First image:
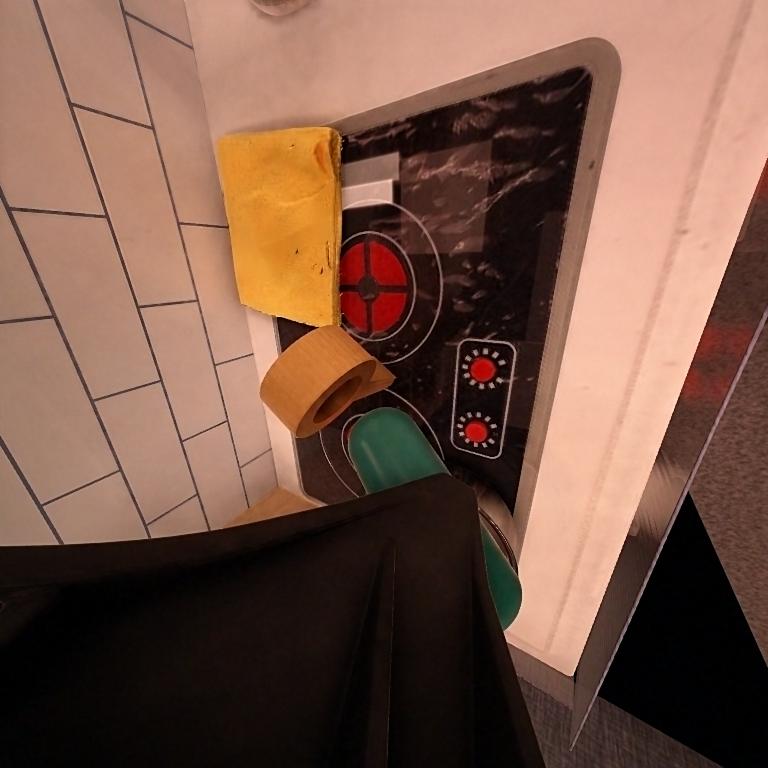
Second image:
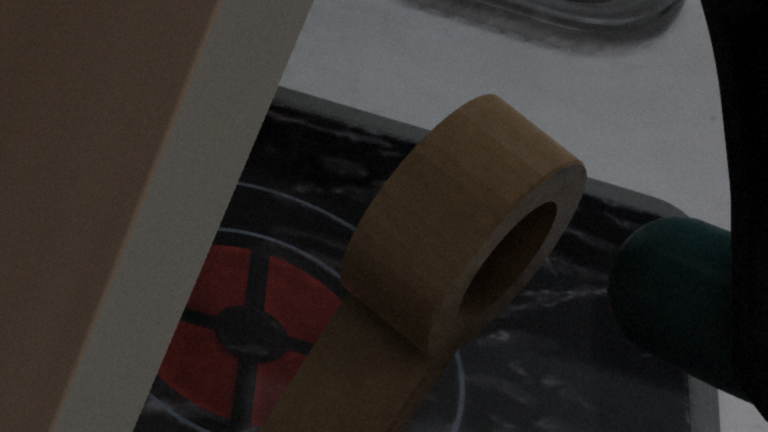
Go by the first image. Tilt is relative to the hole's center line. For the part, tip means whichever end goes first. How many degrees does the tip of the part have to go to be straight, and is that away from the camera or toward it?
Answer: 13°, toward the camera
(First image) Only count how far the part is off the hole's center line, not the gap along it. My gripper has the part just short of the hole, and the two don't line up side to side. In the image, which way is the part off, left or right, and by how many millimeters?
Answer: Right, 3.5 mm
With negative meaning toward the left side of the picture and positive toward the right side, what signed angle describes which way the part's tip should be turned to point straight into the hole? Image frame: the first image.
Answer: -13°
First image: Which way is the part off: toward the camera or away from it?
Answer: Toward the camera, 12.6 mm.
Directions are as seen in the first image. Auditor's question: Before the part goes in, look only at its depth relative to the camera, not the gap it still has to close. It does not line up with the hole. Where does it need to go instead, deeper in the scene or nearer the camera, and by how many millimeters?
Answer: Deeper in the scene, 12.6 mm
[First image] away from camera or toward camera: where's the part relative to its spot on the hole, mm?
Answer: toward camera, 12.6 mm
